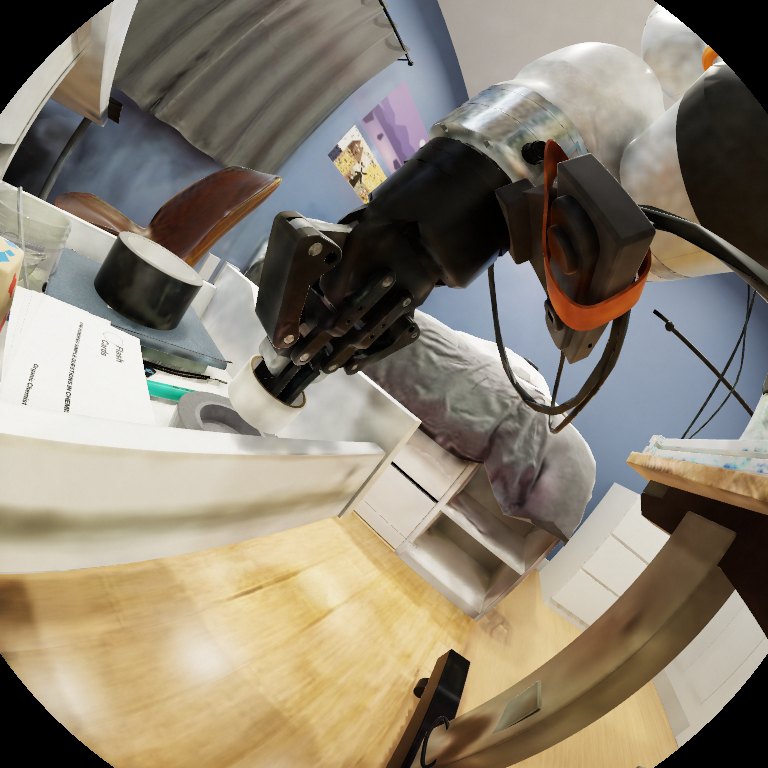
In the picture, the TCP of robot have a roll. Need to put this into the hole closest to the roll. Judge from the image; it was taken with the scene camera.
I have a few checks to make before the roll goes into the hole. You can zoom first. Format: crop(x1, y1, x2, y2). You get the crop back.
crop(170, 370, 310, 510)
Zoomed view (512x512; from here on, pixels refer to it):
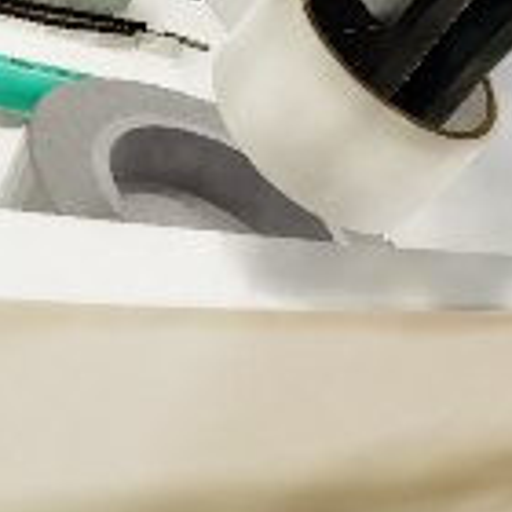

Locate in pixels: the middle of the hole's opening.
(226, 206)

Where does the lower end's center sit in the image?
(319, 129)

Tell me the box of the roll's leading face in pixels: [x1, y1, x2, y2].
[211, 32, 420, 233]

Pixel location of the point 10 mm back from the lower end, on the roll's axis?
(352, 91)

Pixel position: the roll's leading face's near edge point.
(282, 192)

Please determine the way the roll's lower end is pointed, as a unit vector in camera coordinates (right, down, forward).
[-0.72, 0.66, 0.21]

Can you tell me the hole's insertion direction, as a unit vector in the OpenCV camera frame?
[-0.58, 0.81, 0.11]

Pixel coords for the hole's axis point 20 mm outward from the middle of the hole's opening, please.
(274, 120)

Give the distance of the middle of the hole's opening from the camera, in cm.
22.6 cm

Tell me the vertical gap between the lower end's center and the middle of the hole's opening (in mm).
26.1 mm

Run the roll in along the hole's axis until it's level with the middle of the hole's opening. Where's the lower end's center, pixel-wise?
(253, 244)

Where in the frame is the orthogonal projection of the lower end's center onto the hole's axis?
(290, 93)

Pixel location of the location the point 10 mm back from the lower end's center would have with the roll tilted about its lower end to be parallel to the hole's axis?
(347, 82)

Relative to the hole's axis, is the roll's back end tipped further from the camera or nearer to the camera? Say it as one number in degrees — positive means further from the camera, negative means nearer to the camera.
-9

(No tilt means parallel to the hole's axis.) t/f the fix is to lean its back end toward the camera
false

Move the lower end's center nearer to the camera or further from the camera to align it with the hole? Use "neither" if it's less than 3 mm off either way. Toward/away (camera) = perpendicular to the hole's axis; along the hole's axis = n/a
further

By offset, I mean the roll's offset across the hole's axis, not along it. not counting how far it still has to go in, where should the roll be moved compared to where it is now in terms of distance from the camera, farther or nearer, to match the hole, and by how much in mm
farther, 7.4 mm

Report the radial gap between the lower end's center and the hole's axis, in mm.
10.7 mm
